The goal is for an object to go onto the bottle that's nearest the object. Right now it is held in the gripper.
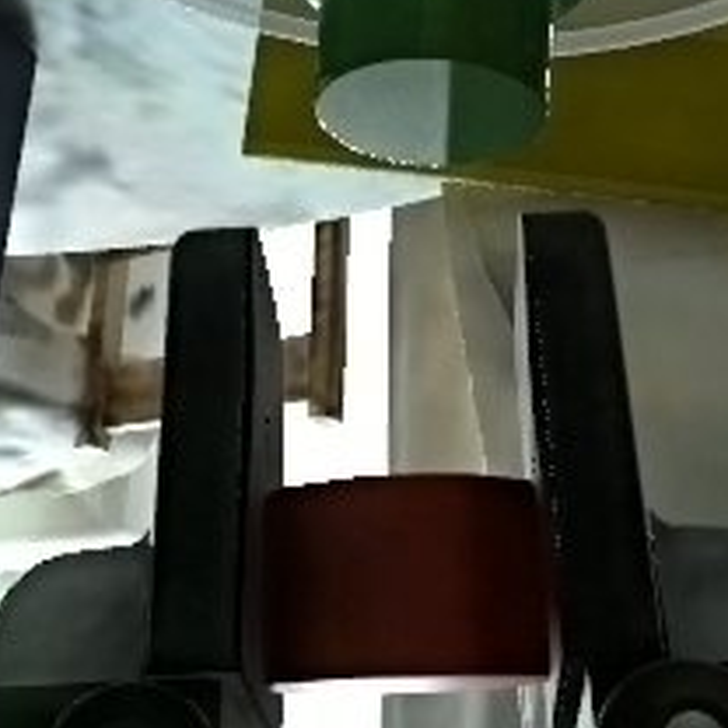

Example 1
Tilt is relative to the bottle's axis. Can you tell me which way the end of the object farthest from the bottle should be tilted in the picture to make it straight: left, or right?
Left

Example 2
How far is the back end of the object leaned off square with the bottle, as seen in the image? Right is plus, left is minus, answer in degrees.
6.5°

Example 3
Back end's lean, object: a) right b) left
a

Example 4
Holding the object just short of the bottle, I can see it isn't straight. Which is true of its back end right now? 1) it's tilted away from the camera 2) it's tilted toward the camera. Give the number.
1

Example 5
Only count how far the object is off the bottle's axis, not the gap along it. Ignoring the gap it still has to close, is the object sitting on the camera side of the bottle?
No

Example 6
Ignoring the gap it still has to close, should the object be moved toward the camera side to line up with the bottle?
Yes
